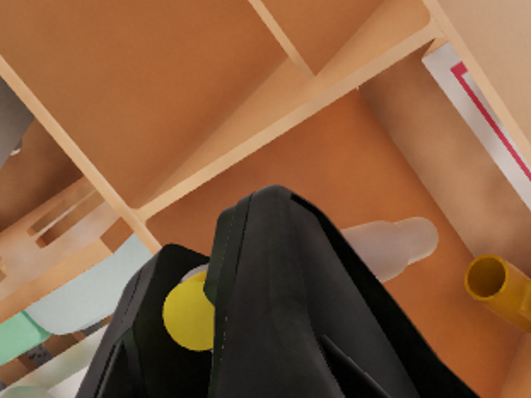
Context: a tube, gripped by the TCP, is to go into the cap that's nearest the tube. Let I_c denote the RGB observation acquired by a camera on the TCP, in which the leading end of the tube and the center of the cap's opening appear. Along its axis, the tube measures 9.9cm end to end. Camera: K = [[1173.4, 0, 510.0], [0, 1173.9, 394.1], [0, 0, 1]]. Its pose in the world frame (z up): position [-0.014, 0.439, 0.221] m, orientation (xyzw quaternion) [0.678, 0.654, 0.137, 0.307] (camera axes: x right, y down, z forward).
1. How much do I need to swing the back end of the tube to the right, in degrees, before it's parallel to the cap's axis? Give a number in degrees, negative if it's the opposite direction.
-11
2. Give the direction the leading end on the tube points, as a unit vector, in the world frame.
[0.41, -0.09, -0.91]
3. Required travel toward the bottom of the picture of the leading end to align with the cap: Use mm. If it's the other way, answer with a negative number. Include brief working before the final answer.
Leading end at (418, 237), cap at (486, 277)
Gap along the axis ≈ 25.1 mm
Pushed straight in, it lands at (472, 274)
Its miss has a component of 4.3 px toward the top of the picture
Scale that way ≈ 4.76 px/mm
Offset = 4.3 / 4.76 = 0.9 mm
Final answer: 0.9
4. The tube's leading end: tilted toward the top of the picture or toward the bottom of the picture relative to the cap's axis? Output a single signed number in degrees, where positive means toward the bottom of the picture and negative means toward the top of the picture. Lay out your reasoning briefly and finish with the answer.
Leading end at (418, 237)
50 mm back along its center line: (337, 265)
If it were straight, that would be at (267, 133)
The difference has a component of 129.8 px toward the bottom of the picture
At about 6.63 px/mm, that's 129.8 / 6.63 = 19.6 mm
Its back end leans asin(19.6 / 50) = 23° that way, so its leading end points toward the top of the picture
Final answer: -23
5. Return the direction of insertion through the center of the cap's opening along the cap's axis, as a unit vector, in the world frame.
[0.72, 0.14, -0.68]
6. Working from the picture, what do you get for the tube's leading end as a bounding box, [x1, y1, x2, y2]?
[398, 216, 438, 258]
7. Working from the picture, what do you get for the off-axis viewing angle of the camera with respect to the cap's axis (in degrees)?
28°
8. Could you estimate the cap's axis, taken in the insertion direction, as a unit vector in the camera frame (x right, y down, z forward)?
[0.36, 0.18, 0.91]
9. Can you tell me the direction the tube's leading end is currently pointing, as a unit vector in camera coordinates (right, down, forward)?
[0.15, -0.21, 0.97]
